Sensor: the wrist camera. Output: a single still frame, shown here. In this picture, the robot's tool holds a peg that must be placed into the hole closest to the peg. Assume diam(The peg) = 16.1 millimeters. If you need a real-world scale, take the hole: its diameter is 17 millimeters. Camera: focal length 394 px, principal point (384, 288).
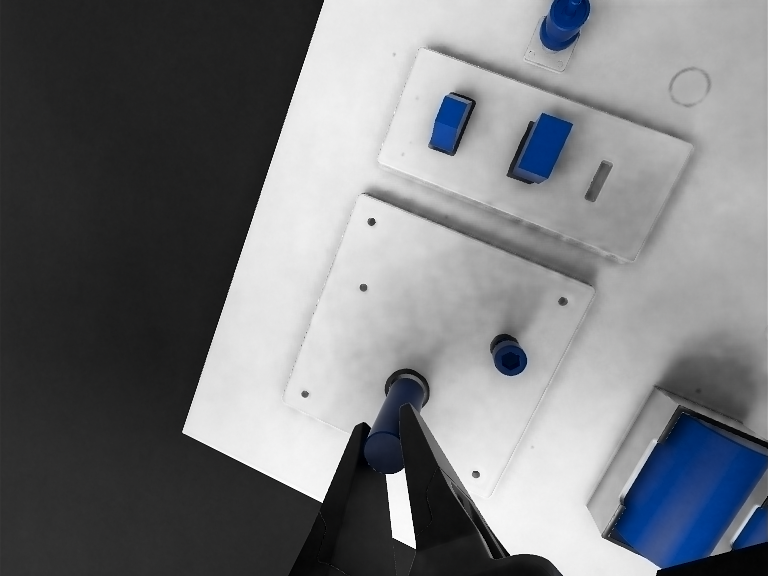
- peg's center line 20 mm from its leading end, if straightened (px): (401, 412)
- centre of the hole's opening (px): (407, 391)
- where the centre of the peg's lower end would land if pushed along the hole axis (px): (407, 391)
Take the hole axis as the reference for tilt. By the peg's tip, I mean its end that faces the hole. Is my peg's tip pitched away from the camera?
No.
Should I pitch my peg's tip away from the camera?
Yes.
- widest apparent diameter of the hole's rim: 37 px
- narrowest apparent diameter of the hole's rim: 34 px
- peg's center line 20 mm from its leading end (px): (399, 414)
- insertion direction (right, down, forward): [0.16, -0.13, 0.98]
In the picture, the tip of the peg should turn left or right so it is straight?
left
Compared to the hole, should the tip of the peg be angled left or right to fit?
Left.
